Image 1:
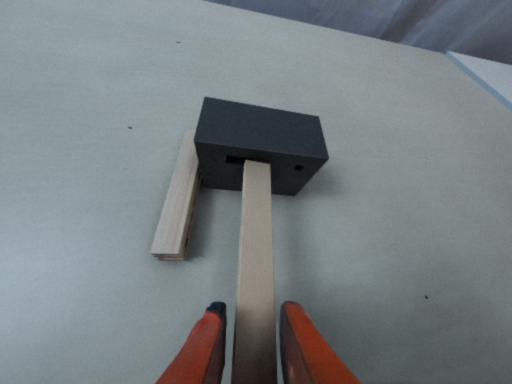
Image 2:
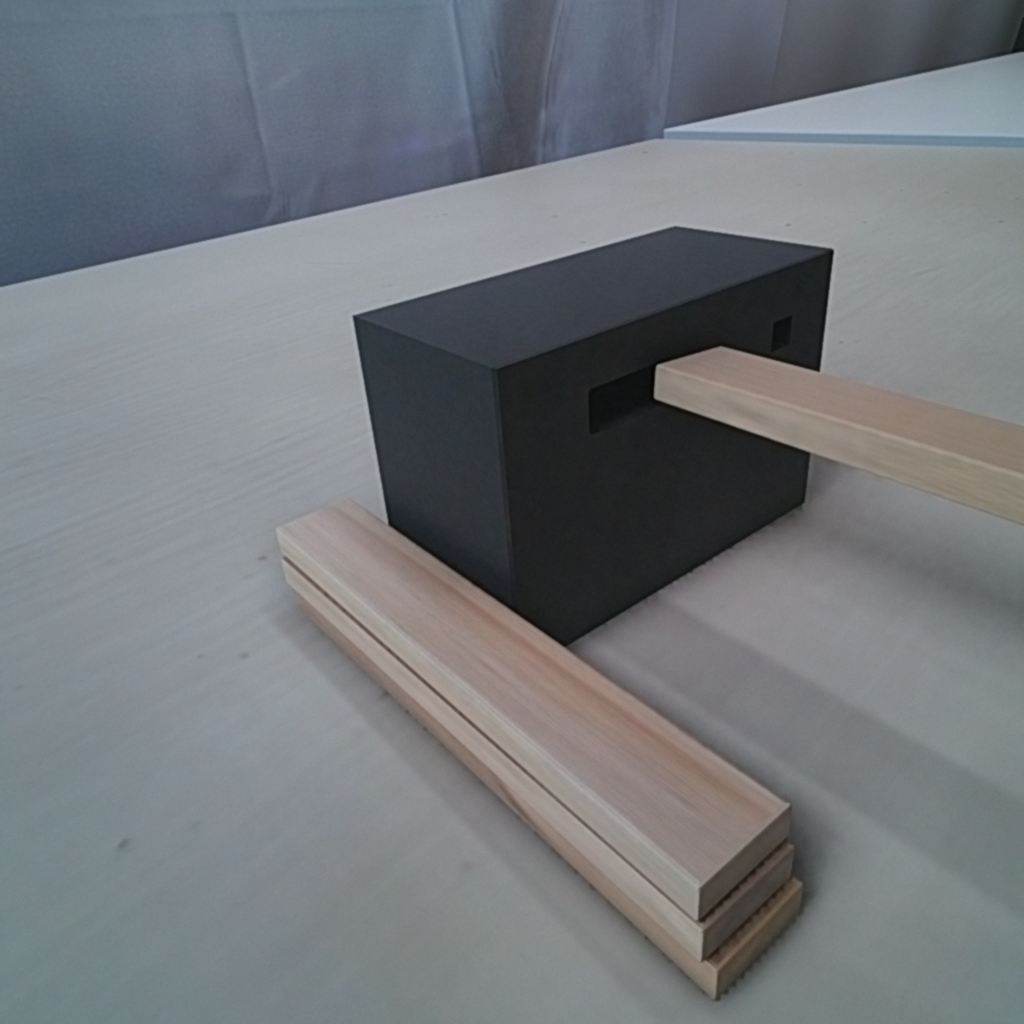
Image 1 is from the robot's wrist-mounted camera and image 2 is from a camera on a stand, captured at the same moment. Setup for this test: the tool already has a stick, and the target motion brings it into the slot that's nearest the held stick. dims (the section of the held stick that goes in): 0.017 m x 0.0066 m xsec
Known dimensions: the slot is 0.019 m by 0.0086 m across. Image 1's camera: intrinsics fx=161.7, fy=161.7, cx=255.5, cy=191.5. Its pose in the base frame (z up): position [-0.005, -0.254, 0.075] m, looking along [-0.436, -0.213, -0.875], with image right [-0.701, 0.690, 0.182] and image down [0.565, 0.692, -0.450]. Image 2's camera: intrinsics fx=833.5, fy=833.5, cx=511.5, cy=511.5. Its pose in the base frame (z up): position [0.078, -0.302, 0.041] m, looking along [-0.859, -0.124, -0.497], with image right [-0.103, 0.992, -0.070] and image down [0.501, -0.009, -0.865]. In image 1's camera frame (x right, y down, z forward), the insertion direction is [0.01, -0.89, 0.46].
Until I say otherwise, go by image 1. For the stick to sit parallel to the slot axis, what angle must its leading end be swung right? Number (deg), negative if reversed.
0
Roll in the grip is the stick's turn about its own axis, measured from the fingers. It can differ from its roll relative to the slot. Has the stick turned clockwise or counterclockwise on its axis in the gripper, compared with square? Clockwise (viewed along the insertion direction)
Clockwise
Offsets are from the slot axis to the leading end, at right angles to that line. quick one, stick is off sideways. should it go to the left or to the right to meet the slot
to the left
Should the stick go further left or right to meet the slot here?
left
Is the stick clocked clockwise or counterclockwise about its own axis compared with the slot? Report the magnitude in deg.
4° clockwise
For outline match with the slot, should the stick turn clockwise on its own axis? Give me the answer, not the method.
No
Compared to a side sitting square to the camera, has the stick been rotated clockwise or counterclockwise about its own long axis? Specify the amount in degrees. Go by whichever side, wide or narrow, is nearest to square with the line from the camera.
14° clockwise
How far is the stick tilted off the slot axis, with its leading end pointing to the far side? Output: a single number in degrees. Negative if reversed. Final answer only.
0
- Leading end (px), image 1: [257, 164]
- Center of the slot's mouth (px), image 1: [239, 160]
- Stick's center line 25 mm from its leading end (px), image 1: [256, 197]
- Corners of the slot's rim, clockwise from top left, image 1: [225, 155], [254, 158], [252, 166], [225, 163]
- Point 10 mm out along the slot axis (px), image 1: [238, 173]
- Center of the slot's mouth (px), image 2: [629, 397]
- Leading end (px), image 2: [687, 371]
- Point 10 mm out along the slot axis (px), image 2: [673, 413]
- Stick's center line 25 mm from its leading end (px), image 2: [812, 409]
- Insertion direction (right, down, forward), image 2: [-0.63, -0.35, 0.70]
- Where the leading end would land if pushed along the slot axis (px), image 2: [676, 368]
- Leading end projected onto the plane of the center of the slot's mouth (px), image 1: [257, 161]
